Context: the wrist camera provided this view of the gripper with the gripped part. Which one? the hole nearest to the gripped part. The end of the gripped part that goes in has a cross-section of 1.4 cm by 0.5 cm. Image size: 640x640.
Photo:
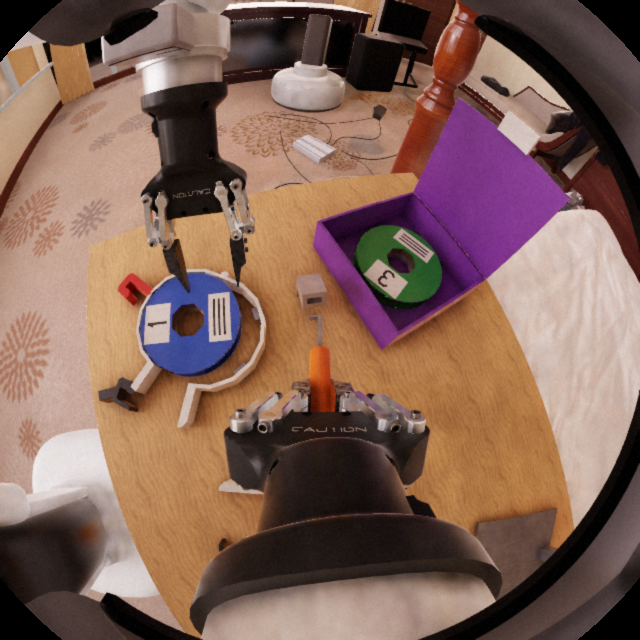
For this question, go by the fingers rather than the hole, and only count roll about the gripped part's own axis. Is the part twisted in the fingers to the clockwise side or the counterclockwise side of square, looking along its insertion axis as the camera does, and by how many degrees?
the counterclockwise side, 10 degrees
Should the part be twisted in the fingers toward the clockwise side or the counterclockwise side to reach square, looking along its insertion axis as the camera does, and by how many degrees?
the clockwise side, 10 degrees
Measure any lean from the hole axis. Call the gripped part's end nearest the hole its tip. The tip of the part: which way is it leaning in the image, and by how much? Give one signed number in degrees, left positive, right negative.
-12°
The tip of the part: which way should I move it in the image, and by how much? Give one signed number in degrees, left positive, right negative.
12°
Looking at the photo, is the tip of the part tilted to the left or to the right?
To the right.
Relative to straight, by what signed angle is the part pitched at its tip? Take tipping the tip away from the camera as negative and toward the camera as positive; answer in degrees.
-4°
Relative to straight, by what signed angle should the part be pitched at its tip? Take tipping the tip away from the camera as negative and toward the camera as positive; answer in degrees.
+4°
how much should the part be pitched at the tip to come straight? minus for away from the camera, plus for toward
+4°
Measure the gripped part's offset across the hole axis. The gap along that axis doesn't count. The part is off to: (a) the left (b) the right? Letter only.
a
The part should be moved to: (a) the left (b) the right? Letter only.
b
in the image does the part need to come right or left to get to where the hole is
right
